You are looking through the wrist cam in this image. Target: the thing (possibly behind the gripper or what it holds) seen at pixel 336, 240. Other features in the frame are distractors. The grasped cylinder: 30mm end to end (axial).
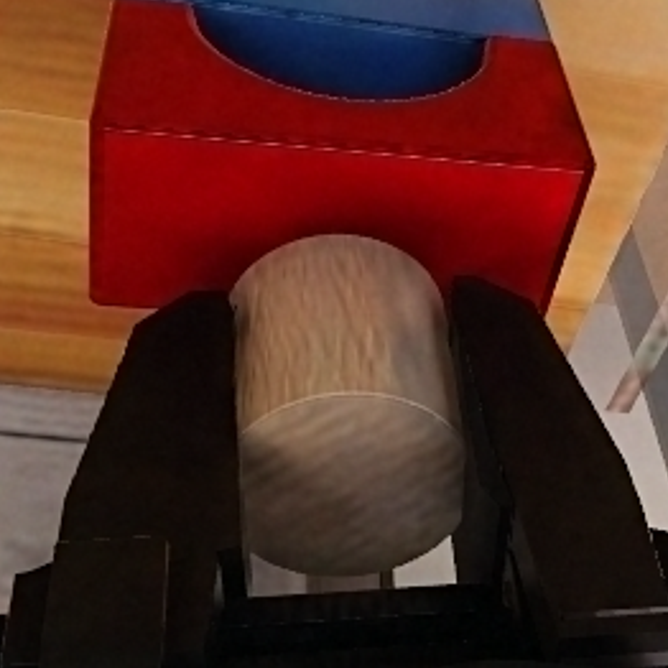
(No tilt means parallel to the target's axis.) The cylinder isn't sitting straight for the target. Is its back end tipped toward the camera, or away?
Toward
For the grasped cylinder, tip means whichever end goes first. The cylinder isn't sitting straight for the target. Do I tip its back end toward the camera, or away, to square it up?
Away
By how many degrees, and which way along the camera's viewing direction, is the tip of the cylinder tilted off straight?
5° away from the camera
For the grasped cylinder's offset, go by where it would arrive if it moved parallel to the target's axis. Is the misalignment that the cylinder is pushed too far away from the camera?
Yes
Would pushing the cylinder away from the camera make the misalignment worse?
Yes
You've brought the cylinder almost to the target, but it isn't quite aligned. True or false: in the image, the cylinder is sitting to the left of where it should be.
True
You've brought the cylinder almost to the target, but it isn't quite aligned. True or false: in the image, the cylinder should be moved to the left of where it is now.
False
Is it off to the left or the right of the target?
left
